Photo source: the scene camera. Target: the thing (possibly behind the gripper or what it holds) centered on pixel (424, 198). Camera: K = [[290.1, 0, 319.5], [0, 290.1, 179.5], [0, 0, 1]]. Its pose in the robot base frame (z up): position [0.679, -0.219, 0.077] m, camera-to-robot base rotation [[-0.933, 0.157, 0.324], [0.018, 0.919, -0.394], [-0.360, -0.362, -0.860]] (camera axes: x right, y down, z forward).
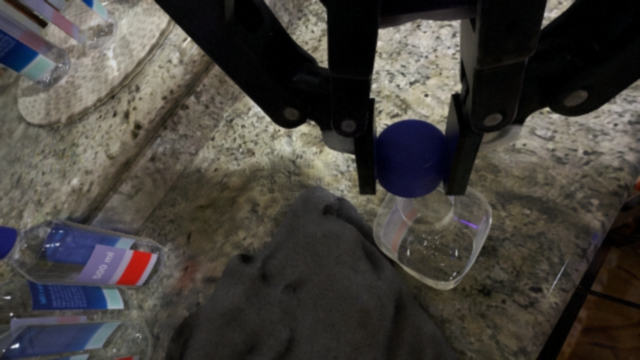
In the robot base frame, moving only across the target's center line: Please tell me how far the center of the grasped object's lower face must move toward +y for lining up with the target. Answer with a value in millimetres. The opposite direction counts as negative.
12.7
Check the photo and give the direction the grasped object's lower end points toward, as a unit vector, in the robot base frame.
[0.14, 0.13, -0.98]
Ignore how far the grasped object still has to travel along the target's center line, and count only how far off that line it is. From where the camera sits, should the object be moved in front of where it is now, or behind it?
in front
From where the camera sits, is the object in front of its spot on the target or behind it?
behind
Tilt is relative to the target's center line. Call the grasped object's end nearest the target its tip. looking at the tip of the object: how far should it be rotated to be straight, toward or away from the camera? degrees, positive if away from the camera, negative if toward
+7°
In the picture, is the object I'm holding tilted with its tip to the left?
Yes
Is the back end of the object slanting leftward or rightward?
It slants rightward.
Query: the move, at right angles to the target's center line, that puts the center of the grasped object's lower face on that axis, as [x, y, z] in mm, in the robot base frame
[-4.6, 12.7, 0.0]
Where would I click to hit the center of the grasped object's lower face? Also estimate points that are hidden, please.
[408, 168]
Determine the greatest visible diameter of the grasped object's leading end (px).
69
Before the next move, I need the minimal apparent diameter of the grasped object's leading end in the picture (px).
56
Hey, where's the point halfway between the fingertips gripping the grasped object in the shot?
[408, 179]
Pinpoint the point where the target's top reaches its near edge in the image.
[430, 224]
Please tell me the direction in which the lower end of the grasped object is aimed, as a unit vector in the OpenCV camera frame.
[0.22, 0.50, 0.84]
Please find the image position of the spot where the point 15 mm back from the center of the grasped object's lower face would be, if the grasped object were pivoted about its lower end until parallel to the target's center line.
[405, 154]
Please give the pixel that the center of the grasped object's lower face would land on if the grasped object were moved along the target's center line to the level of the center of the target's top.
[410, 175]
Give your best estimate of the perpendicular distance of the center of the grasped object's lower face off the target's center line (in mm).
13.5
